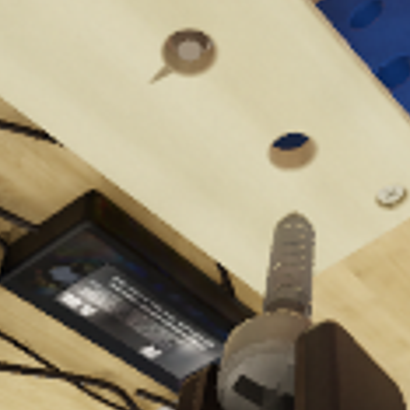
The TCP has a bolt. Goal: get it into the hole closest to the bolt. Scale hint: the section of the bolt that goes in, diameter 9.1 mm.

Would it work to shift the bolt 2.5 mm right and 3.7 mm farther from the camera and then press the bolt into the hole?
No. Swing the bolt's back end 8 degrees right and 15 degrees farther from the camera, pivoting on its leading end. Then make that move, and slide it straight in.
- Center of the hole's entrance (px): (292, 152)
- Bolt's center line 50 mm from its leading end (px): (278, 400)
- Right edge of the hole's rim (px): (315, 148)
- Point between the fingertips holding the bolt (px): (298, 385)
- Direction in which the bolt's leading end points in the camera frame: [0.06, -0.32, 0.95]
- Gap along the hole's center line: 27.9 mm
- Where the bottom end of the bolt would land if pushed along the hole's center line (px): (281, 143)
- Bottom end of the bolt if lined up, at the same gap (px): (308, 231)
